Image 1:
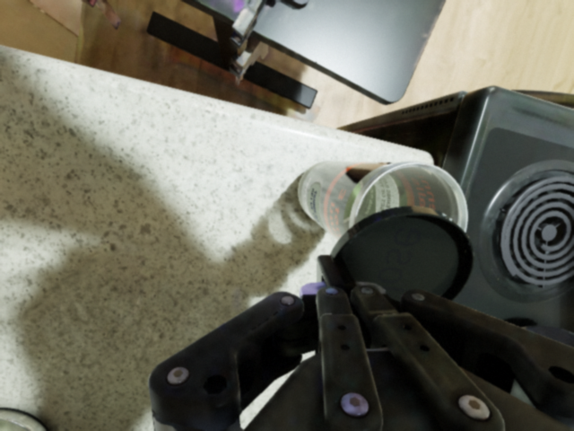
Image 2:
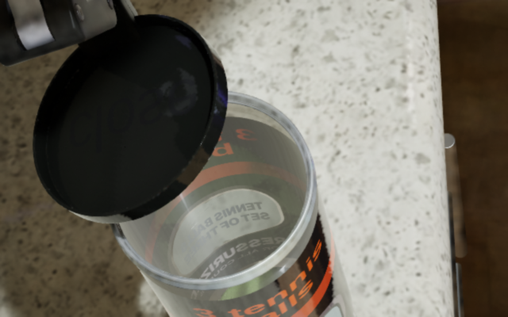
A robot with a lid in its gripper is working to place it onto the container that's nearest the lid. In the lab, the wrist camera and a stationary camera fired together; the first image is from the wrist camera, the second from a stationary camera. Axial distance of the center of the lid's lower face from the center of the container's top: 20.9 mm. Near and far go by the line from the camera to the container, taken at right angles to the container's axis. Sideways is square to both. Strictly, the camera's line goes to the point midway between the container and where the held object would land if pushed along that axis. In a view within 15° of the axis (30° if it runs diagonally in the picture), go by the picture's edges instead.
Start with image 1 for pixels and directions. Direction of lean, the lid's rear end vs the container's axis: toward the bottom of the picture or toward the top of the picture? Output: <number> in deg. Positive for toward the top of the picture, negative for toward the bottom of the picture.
-19.5

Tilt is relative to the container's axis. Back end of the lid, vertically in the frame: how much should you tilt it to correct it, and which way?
19.5°, up

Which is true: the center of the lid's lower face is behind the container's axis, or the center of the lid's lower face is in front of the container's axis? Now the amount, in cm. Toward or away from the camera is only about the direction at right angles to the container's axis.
In front, 0.92 cm

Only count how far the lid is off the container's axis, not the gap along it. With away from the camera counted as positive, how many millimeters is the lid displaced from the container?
-9.2 mm

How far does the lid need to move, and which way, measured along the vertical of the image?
25.9 mm toward the top

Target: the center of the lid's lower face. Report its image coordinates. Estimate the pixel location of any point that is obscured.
[395, 266]

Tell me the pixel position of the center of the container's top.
[412, 225]

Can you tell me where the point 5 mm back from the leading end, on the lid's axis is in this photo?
[398, 272]

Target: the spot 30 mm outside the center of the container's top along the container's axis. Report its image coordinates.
[442, 237]

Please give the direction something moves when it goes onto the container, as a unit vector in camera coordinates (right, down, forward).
[-0.14, -0.18, 0.97]

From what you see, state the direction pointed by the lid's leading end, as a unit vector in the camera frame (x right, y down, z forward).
[-0.04, -0.50, 0.87]

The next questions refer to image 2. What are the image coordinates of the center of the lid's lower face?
[134, 122]

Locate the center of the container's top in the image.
[207, 183]

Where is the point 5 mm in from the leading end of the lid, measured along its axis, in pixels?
[126, 116]

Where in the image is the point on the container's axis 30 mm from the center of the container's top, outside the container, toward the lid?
[191, 147]

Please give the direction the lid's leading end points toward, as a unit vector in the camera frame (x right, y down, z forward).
[0.49, 0.38, 0.78]

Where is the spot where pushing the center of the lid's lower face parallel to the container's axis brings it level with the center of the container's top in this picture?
[148, 147]

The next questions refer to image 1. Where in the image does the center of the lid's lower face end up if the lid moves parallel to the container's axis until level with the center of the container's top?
[379, 255]

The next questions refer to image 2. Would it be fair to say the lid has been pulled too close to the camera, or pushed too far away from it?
pushed

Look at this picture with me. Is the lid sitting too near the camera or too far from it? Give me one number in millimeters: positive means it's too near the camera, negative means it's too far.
-24.0 mm
